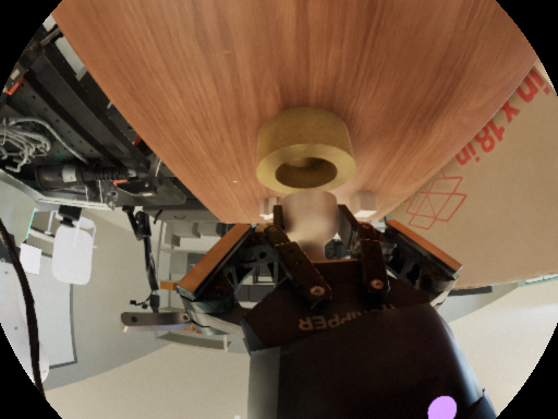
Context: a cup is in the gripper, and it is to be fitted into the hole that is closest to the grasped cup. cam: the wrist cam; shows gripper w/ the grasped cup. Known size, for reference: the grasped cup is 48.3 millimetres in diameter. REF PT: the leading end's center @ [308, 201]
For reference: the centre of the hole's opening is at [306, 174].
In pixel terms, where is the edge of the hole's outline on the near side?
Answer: [304, 157]
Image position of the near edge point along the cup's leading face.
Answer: [308, 189]
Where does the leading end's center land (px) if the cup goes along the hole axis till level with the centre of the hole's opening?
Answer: [307, 181]
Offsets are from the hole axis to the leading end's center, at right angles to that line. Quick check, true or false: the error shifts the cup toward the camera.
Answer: False
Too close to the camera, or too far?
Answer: Too far.
